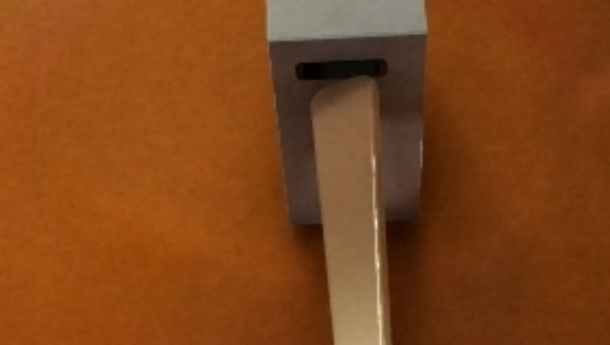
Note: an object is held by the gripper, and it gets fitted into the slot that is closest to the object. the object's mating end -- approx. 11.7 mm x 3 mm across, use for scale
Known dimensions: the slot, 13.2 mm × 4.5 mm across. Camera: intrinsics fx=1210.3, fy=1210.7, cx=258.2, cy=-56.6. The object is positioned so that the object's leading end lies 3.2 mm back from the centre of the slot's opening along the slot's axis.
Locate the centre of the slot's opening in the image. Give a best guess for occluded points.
[341, 69]
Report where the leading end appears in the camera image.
[343, 86]
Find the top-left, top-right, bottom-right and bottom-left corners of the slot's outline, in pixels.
[302, 64], [380, 60], [380, 75], [303, 79]
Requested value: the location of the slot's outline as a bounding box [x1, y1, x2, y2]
[302, 60, 380, 79]
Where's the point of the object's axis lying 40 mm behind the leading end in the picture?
[357, 279]
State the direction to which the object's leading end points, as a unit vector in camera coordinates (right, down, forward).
[0.00, -0.60, 0.80]
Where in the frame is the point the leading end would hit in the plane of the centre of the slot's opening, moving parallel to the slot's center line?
[342, 70]
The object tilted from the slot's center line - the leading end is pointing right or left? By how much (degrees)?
Left, 0.6 degrees
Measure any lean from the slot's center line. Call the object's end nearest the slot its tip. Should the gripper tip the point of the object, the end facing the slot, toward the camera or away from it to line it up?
Toward the camera
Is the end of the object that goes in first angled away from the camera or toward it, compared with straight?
away
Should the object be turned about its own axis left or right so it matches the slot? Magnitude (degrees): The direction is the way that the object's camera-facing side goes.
Right, 23.5 degrees
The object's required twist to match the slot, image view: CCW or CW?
CW
